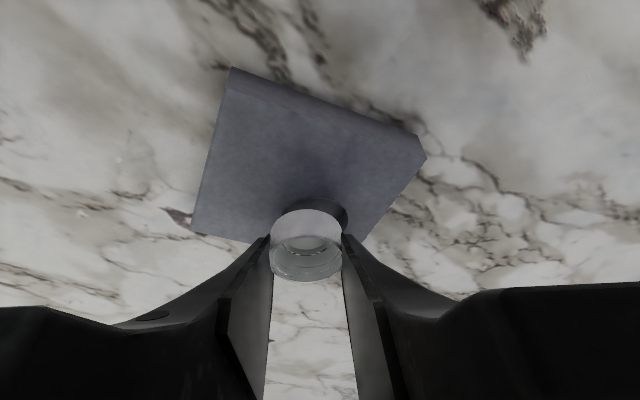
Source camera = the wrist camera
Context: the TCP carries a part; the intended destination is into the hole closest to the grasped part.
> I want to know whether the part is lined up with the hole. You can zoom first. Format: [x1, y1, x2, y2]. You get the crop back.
[210, 140, 360, 290]
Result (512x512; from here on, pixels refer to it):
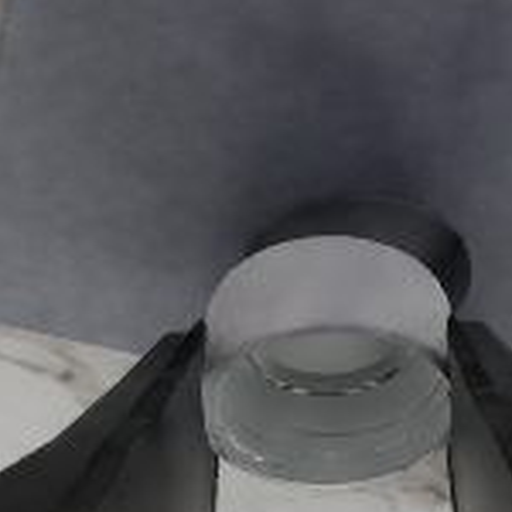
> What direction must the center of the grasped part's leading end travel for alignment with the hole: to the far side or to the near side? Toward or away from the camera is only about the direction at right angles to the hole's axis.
Far side
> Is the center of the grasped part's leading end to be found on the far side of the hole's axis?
No
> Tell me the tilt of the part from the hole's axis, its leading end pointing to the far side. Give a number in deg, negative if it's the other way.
0
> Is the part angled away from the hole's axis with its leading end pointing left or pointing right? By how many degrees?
1° left
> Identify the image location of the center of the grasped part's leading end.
(328, 316)
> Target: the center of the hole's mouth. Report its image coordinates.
(354, 278)
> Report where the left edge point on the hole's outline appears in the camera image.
(237, 281)
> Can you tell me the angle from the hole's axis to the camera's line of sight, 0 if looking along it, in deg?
47
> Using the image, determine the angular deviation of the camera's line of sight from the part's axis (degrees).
49
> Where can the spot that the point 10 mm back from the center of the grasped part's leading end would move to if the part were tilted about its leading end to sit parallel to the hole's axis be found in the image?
(329, 380)
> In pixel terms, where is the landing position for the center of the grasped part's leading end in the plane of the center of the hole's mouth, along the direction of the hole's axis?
(327, 239)
